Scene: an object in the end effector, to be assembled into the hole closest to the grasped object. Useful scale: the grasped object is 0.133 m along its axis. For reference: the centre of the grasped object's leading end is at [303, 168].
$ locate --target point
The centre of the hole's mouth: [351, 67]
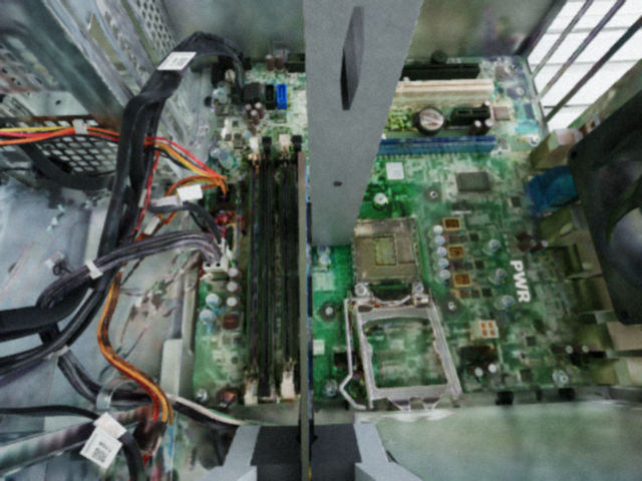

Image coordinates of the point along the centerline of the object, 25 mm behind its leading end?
[305, 282]

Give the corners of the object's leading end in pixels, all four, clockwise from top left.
[297, 151], [305, 151], [307, 179], [302, 179]

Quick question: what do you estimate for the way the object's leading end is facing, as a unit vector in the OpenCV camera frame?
[-0.01, -1.00, -0.02]

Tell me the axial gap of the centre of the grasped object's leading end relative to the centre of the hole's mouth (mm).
28.5

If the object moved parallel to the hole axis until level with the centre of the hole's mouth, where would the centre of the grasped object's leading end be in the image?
[300, 65]

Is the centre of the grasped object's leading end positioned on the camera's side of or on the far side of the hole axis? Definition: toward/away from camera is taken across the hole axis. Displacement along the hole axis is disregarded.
Camera's side

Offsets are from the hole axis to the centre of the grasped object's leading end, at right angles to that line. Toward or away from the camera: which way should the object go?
Away from the camera

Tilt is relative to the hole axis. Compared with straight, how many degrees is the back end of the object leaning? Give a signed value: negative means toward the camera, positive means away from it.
+19°

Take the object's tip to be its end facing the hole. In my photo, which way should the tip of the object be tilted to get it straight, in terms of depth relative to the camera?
Away from the camera

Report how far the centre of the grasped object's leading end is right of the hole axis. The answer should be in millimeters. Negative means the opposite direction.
-12.4

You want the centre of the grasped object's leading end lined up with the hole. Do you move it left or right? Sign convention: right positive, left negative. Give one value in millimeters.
+12.4

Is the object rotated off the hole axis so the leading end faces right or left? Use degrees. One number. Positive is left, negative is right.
-3

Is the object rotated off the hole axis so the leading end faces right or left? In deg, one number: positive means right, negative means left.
+3

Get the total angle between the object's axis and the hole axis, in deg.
20

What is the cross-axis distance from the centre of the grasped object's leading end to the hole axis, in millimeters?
12.5
